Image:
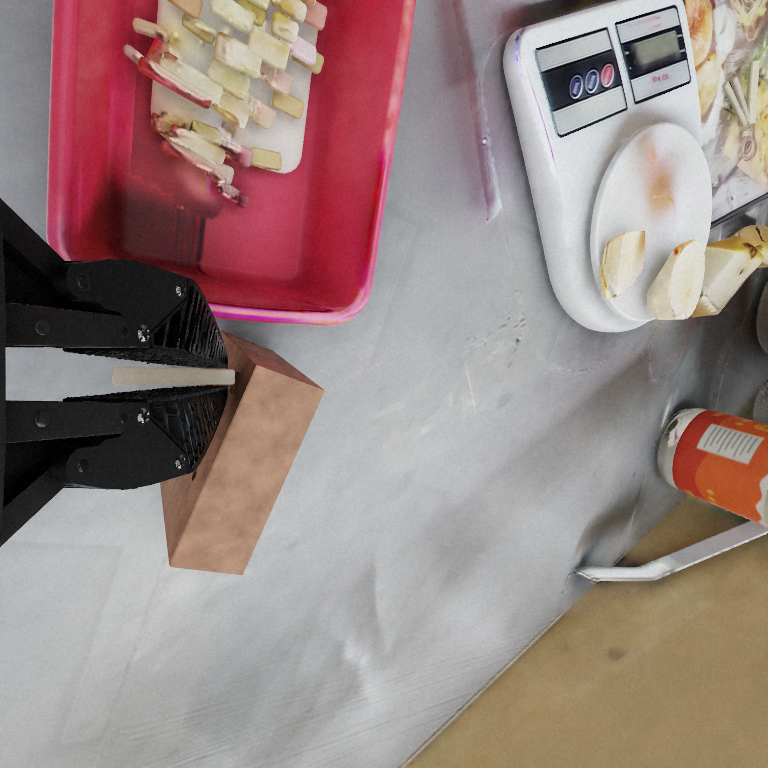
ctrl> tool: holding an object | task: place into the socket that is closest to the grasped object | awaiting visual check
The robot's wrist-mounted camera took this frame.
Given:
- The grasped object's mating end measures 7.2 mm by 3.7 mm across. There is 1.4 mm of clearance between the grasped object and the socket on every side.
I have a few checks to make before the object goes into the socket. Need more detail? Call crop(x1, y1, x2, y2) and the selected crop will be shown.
crop(140, 340, 260, 460)
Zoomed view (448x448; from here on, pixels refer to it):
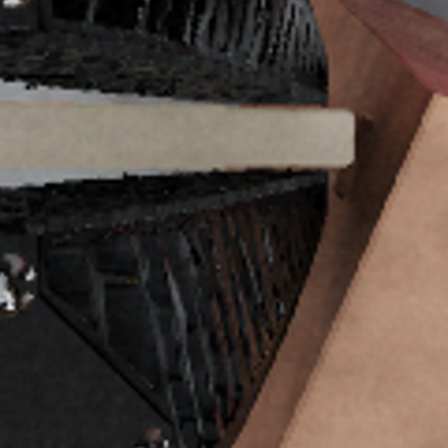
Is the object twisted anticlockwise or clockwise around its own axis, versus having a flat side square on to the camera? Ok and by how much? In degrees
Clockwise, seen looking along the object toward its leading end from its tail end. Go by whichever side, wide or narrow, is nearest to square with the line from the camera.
Can't tell exactly from this view: probably between 12.0° clockwise and 17.0° anticlockwise. I'd look again from closer, or from another side.
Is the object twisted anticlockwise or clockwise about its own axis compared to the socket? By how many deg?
Hard to tell from this view: probably between 13.0° clockwise and 16.0° anticlockwise. A closer look or another angle would help.
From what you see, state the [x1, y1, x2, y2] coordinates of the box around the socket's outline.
[334, 112, 374, 199]
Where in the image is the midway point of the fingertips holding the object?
[291, 137]
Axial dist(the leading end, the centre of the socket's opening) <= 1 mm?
Yes
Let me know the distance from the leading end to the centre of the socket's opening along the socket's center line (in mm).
1 mm
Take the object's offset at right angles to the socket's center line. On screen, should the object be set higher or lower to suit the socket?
lower
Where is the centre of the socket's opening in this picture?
[353, 155]
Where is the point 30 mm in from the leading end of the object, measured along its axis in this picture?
[70, 135]
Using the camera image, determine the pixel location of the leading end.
[351, 137]
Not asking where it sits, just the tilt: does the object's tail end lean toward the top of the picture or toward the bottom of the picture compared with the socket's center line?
Down
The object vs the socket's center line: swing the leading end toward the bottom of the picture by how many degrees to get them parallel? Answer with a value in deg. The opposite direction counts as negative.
19.0
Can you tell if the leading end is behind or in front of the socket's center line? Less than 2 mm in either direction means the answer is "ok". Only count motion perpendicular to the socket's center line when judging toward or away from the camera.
ok
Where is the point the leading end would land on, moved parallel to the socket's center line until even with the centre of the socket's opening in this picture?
[357, 140]
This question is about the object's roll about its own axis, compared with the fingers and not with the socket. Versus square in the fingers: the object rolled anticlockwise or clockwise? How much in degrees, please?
Hard to tell from this view: probably between 13.0° clockwise and 16.0° anticlockwise. I'd look again from closer, or from another side.
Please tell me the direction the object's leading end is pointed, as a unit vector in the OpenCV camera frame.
[0.84, 0.00, 0.55]
